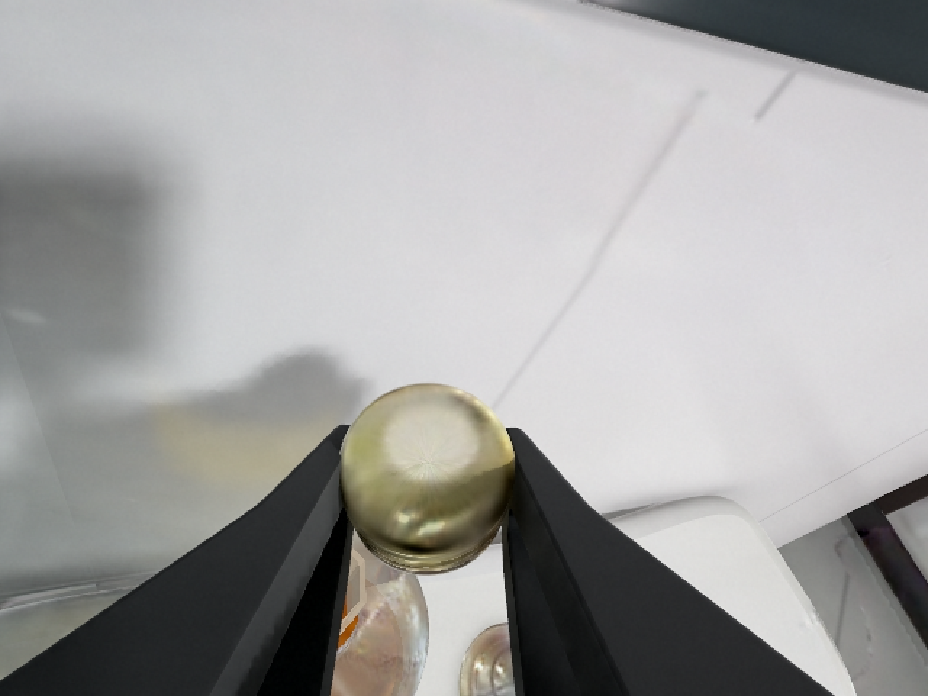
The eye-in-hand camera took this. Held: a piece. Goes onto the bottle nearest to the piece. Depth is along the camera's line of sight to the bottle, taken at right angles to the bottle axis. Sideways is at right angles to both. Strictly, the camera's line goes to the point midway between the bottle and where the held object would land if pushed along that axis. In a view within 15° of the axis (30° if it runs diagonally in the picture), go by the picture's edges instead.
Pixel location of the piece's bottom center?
(428,492)
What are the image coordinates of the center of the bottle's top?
(314,583)
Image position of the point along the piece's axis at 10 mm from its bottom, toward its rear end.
(429,478)
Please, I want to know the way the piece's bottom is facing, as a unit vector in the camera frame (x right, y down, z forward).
[-0.07, 0.44, 0.89]
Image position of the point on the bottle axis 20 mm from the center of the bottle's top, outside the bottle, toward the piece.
(331,550)
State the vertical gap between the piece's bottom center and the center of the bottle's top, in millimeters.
35
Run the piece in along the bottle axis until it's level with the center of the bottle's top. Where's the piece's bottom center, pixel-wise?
(382,556)
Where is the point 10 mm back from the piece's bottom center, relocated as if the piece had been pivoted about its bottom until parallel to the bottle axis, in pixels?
(445,468)
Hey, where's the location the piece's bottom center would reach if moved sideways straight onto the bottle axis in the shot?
(346,520)
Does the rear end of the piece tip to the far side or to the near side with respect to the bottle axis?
near side
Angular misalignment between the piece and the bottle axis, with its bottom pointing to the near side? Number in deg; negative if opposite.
-17
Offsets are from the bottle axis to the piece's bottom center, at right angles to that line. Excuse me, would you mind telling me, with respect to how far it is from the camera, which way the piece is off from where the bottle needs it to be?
Too far from the camera
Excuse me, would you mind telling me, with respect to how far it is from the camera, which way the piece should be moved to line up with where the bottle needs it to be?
Nearer the camera
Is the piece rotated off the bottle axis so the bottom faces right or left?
right
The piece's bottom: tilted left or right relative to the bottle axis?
right
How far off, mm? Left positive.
-10 mm
